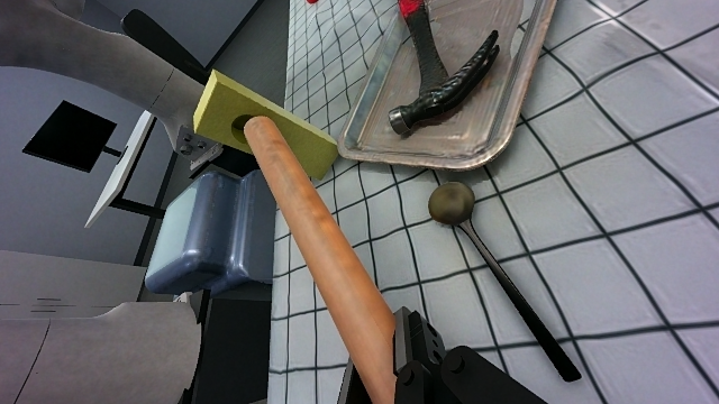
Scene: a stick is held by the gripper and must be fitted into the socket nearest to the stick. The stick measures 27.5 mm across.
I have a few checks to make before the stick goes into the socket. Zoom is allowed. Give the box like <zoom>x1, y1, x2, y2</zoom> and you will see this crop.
<zoom>150, 70, 300, 220</zoom>
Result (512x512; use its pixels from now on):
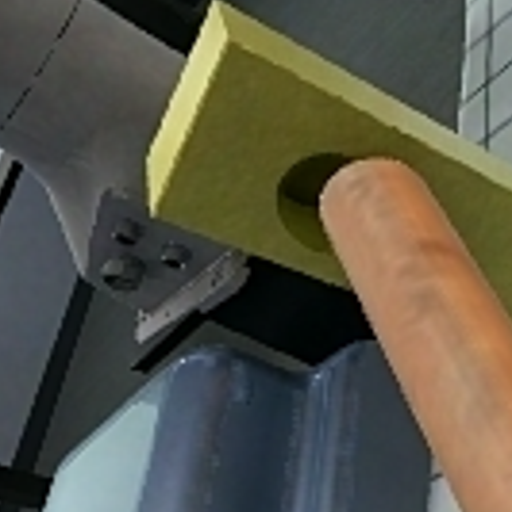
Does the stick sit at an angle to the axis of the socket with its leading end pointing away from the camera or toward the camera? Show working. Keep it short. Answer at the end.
If it were straight, the stick would be seen about 23° from end-on
It's seen about 34° from end-on
Its tail end leans 34 - 23 = 11° away from the camera, so its leading end points toward the camera
Answer: Toward
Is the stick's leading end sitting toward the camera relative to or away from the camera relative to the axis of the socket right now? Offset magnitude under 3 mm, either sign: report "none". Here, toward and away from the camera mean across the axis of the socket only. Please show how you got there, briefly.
Leading end at (376, 205), socket at (335, 206)
Gap along the axis ≈ 19.0 mm
Pushed straight in, it lands at (362, 179)
Its miss has a component of 17.5 px toward the camera
Scale that way ≈ 3.71 px/mm
Offset = 17.5 / 3.71 = 4.7 mm
Answer: Toward
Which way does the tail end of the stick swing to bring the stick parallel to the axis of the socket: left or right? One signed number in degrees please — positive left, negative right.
+1
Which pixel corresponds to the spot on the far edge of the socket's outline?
(358, 251)
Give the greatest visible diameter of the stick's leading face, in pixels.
111 px
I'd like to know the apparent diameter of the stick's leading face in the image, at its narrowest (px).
94 px
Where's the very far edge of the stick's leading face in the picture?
(394, 247)
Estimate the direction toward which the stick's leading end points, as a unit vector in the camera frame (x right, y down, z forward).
[-0.51, -0.69, 0.51]
